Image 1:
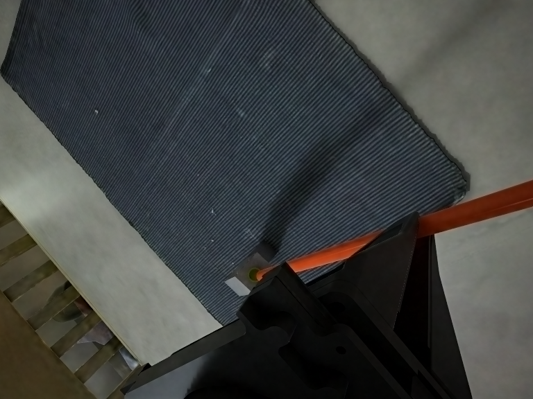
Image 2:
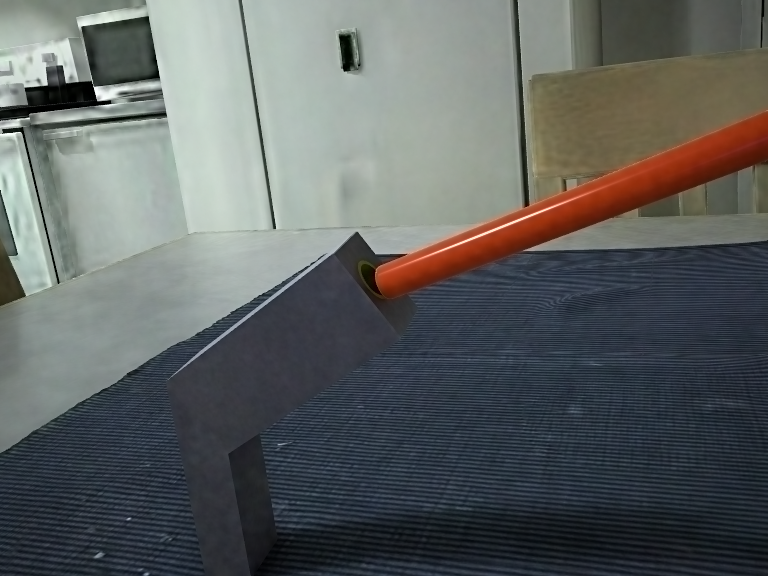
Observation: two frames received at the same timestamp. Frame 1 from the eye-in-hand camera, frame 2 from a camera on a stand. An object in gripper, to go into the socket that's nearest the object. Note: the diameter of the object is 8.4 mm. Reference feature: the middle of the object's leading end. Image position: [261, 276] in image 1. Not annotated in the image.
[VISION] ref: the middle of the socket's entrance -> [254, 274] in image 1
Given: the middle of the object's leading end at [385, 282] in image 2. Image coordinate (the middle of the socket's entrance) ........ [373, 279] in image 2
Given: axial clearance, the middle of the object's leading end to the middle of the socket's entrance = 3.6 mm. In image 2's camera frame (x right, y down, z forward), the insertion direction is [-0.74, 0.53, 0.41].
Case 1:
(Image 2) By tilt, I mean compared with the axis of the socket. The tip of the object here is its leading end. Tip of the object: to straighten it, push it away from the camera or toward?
Toward
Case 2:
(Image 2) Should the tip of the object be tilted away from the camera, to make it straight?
No
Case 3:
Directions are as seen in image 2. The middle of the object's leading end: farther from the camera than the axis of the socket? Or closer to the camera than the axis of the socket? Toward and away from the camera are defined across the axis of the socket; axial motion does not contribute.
closer
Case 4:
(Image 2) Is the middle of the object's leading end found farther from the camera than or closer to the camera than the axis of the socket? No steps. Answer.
closer
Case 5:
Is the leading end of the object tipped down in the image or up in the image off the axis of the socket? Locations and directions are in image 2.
up
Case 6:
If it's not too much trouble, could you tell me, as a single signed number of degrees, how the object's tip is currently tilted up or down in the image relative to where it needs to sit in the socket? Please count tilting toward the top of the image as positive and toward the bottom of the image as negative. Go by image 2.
+12°
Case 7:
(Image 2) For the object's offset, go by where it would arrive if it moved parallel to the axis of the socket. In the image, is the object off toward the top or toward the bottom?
Bottom
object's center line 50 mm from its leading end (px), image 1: [294, 266]
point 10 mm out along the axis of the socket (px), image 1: [257, 273]
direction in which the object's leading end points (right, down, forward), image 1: [-0.45, 0.29, 0.84]
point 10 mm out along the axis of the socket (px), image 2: [404, 257]
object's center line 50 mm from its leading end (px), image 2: [584, 206]
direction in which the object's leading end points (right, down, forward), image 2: [-0.81, 0.31, 0.50]
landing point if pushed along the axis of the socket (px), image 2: [373, 290]
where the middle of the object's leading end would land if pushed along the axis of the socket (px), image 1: [260, 276]
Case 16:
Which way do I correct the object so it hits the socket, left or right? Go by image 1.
left
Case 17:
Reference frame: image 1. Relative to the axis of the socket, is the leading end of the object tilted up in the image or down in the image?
down
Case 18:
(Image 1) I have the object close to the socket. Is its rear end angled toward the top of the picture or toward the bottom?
Top
